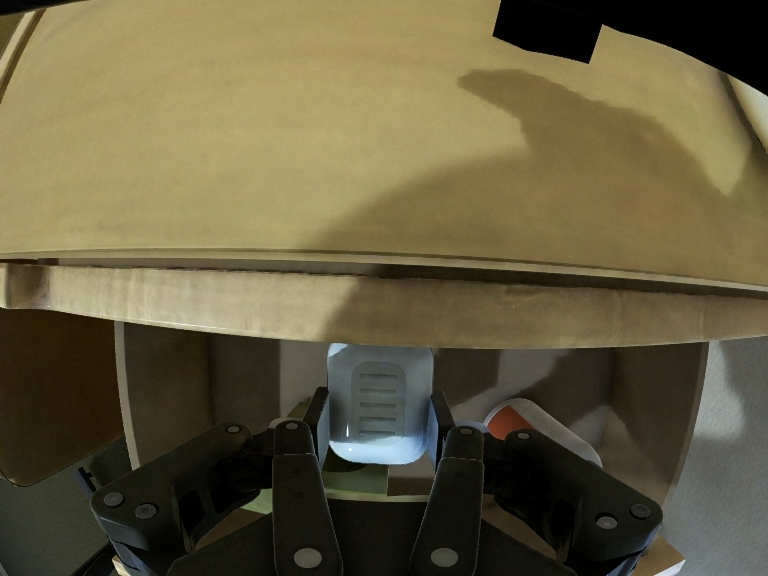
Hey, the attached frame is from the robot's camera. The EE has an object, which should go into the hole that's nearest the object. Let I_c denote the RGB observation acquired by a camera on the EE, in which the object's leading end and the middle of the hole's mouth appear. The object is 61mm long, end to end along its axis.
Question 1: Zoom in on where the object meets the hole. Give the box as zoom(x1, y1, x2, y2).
zoom(200, 236, 540, 576)
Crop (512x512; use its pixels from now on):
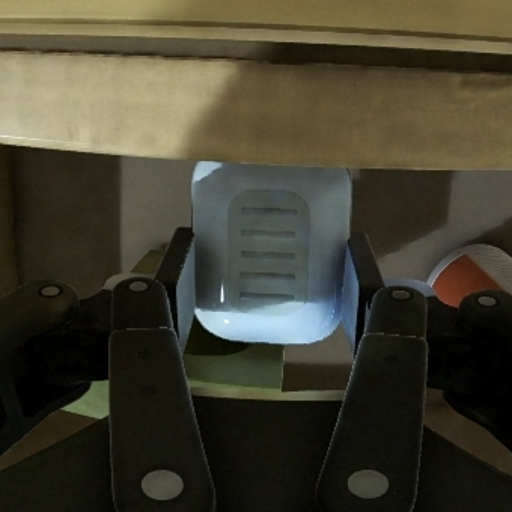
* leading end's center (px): (267, 340)
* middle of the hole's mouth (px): (178, 334)
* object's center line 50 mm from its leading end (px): (271, 179)
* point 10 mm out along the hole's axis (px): (178, 306)
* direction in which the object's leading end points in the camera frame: [-0.03, 1.00, -0.08]
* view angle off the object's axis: 65°
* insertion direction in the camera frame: [-0.05, 1.00, -0.01]
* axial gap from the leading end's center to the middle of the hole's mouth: 4 mm
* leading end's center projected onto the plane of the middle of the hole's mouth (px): (267, 351)
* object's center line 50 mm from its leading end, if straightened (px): (276, 181)
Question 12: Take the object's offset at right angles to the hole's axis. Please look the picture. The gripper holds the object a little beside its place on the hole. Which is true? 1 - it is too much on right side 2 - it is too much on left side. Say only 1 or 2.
1
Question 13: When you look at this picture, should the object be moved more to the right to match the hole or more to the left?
left
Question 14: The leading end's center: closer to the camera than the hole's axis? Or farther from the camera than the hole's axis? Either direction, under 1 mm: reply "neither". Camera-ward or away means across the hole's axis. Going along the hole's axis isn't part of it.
closer
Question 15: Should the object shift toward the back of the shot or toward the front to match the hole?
Toward the back
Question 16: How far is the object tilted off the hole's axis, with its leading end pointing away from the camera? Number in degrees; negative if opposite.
-4
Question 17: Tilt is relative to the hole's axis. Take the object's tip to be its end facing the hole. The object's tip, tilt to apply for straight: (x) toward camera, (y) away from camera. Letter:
y
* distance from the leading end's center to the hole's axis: 29 mm
